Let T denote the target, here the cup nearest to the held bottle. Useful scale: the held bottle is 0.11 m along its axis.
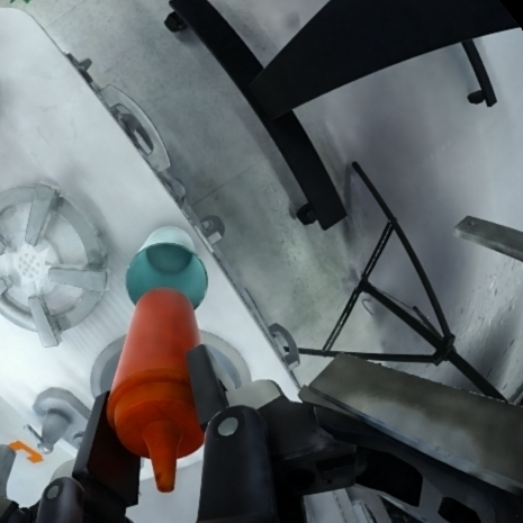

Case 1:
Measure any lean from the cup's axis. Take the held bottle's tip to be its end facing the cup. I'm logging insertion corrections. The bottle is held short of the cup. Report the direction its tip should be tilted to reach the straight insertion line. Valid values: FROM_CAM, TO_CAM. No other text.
TO_CAM
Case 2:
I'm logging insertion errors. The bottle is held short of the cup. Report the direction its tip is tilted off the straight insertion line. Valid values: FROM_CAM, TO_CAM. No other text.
FROM_CAM
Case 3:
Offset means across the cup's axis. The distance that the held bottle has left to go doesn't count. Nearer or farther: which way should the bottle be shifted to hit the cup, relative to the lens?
Nearer
